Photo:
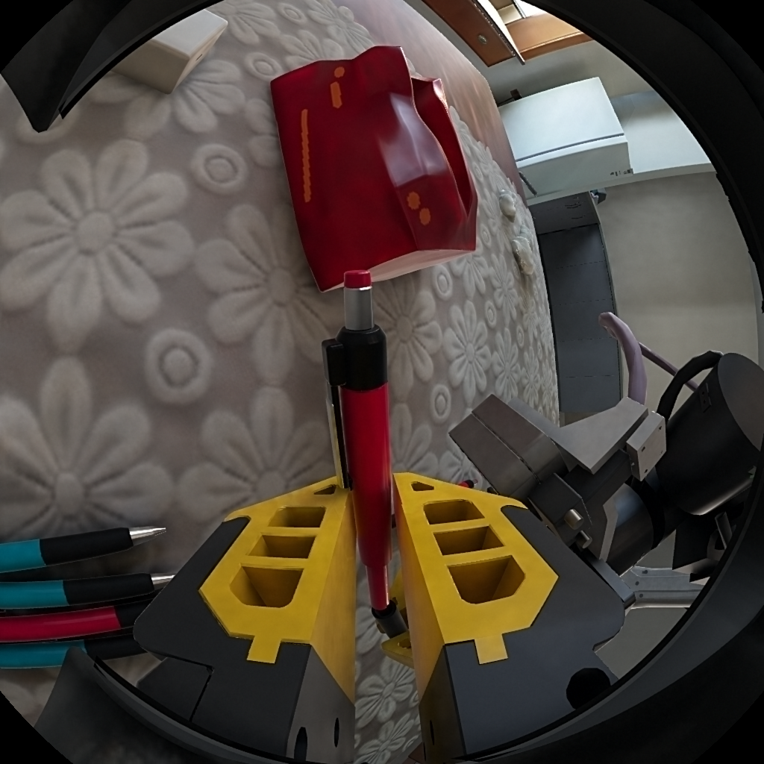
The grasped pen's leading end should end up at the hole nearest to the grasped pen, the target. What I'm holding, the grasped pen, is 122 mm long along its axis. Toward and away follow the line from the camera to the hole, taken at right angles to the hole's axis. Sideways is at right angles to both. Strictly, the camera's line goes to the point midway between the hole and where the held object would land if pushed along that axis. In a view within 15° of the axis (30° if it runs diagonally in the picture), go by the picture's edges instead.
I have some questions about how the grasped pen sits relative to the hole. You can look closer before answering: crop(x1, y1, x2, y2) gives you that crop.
crop(320, 550, 420, 650)
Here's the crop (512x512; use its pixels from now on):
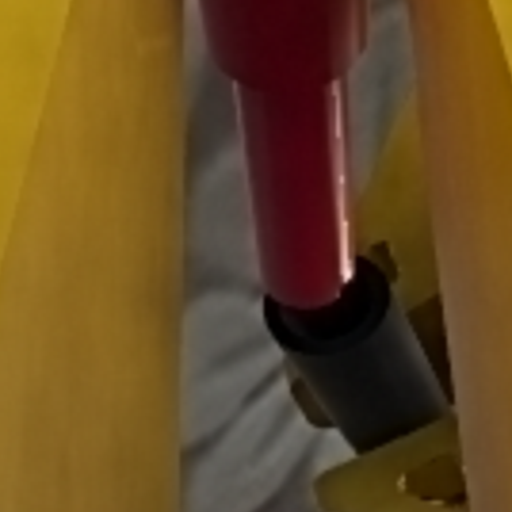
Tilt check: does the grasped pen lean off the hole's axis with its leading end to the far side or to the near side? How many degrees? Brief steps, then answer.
Leading end at [306, 267]
30 mm back along its center line: [289, 70]
If it were straight, that would be at [194, 66]
The difference has a component of 39.2 px to the near side
At about 11.42 px/mm, that's 39.2 / 11.42 = 3.4 mm
Its rear end leans asin(3.4 / 30) = 7° that way, so its leading end points to the far side
So: far side, 7°
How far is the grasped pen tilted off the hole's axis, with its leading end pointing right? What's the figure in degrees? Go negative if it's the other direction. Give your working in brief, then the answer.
Leading end at [306, 267]
30 mm back along its center line: [289, 70]
If it were straight, that would be at [194, 66]
The difference has a component of 80.8 px right
At about 14.9 px/mm, that's 80.8 / 14.9 = 5.4 mm
Its rear end leans asin(5.4 / 30) = 10° that way, so its leading end points left
So: -10
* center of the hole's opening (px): [326, 301]
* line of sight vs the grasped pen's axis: 27°
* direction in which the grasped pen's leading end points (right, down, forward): [0.03, 0.90, 0.43]
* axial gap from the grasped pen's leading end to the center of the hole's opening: 6.3 mm
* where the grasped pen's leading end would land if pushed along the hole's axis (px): [325, 301]
